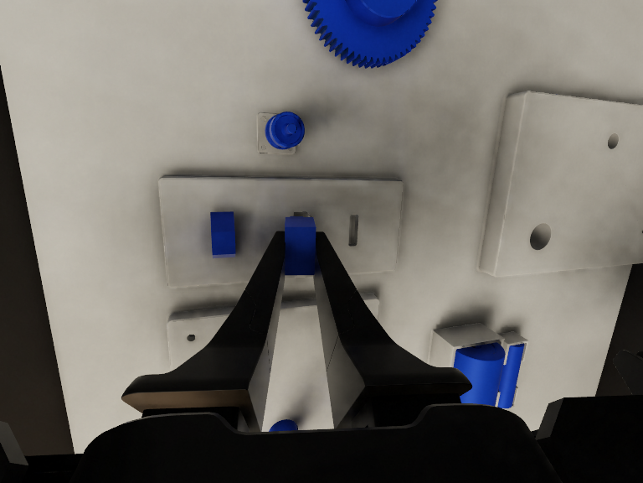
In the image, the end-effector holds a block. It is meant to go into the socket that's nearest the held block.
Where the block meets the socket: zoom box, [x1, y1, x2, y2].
[250, 190, 350, 290]
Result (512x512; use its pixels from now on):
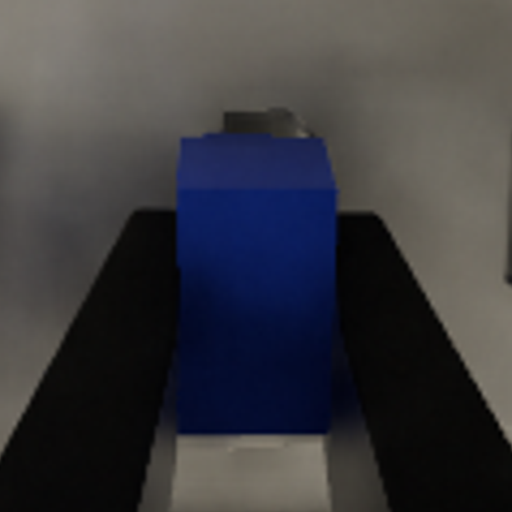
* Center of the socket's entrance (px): (272, 207)
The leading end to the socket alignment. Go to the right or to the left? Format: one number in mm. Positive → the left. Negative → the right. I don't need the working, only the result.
-3.0
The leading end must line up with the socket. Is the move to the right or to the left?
Right
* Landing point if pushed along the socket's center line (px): (241, 212)
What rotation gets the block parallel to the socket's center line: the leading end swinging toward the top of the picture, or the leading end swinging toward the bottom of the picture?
Down
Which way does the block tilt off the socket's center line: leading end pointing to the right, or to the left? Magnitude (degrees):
12° right
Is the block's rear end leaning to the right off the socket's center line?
No
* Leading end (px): (248, 218)
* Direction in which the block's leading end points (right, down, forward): [-0.09, -0.33, 0.94]
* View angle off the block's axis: 18°
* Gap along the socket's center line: 2.7 mm
